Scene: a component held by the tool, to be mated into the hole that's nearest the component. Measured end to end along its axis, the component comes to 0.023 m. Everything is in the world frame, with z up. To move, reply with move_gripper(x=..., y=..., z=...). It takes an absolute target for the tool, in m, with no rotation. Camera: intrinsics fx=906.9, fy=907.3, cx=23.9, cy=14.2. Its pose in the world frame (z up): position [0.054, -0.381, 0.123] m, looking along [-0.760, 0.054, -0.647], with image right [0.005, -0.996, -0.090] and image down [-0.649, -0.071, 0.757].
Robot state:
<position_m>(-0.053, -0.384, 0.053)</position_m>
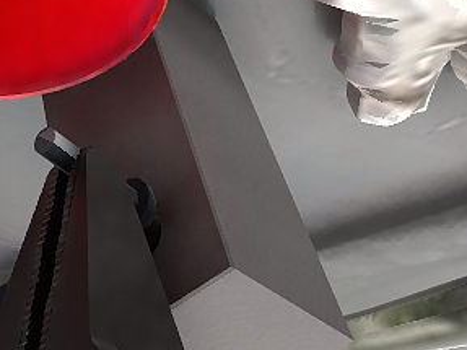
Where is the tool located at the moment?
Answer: (-0.053, -0.384, 0.053)
